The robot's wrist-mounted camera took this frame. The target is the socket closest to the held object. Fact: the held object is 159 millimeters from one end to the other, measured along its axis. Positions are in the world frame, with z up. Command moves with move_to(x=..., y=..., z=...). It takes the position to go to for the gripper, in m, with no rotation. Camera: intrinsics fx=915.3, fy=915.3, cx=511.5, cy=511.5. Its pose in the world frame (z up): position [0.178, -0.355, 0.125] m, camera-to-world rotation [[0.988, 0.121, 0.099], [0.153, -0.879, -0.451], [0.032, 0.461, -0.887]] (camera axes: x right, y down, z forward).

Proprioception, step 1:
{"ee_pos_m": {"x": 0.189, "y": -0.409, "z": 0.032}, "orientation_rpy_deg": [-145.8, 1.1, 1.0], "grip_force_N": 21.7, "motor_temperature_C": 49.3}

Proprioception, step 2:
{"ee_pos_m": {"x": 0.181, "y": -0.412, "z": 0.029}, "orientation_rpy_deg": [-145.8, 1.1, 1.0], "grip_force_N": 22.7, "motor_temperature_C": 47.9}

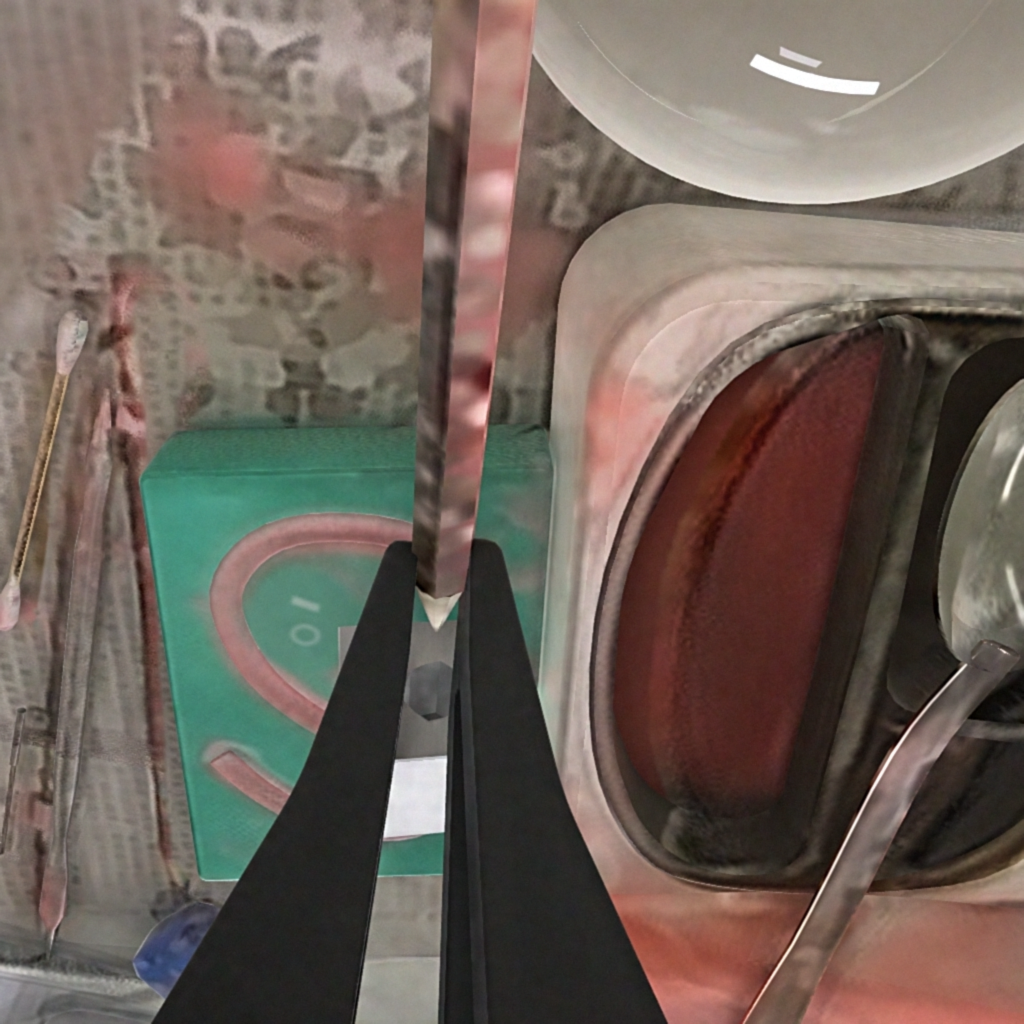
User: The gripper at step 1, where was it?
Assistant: {"x": 0.189, "y": -0.409, "z": 0.032}
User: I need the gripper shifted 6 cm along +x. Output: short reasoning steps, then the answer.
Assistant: Now at {"x": 0.181, "y": -0.412, "z": 0.029}
Move by {"x": 0.060, "y": 0.000, "z": 0.000}
x: 0.181 + 0.060 = 0.241
y: -0.412 + 0.000 = -0.412
z: 0.029 + 0.000 = 0.029
=> move_to(x=0.241, y=-0.412, z=0.029)
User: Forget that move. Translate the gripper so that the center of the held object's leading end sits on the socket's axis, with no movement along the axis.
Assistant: move_to(x=0.182, y=-0.413, z=0.031)
